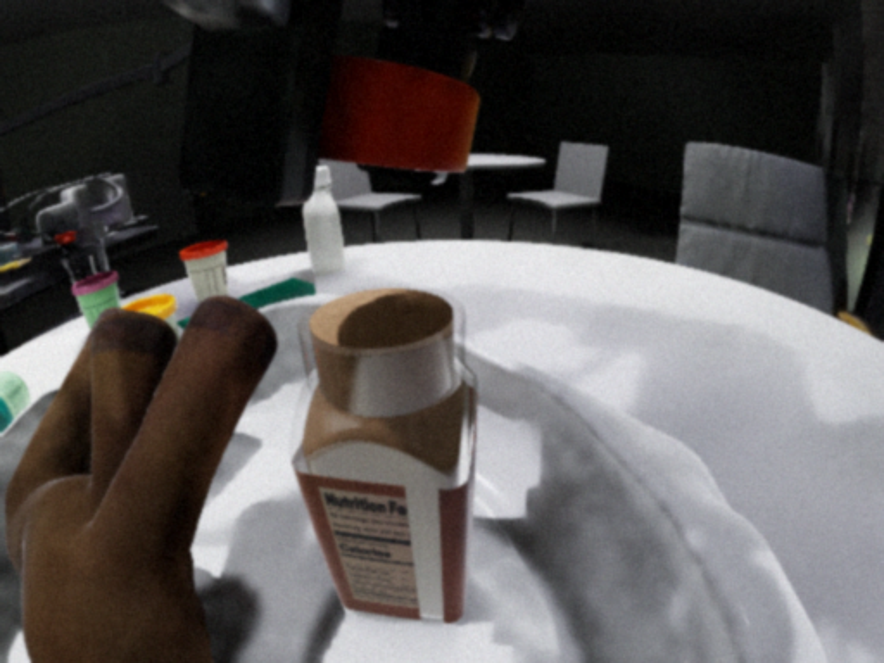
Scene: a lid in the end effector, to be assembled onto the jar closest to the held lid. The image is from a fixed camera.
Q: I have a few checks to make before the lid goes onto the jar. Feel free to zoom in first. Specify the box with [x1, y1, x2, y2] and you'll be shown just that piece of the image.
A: [20, 0, 510, 490]
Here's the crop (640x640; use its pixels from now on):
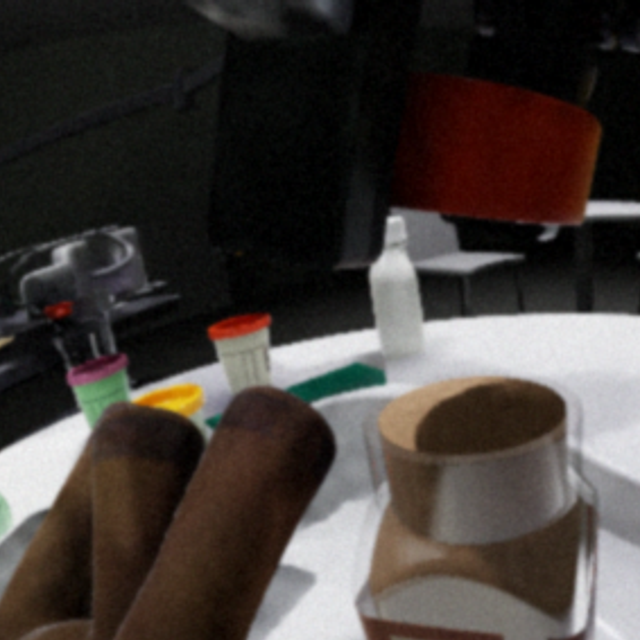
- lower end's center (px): (431, 198)
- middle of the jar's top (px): (471, 408)
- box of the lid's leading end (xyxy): [277, 183, 582, 226]
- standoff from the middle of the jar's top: 35.8 mm
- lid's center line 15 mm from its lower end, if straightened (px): (425, 96)
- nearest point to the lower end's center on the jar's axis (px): (455, 195)
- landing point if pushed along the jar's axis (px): (451, 425)

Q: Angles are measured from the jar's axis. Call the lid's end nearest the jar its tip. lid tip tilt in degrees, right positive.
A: -12

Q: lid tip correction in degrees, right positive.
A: 12

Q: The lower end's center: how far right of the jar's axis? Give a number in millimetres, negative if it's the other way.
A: -3.6

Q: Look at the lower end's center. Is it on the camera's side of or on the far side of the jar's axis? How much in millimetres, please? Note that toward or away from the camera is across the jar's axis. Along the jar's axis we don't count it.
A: camera's side, 5.9 mm

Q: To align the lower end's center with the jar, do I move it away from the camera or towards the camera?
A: away
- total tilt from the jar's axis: 12°
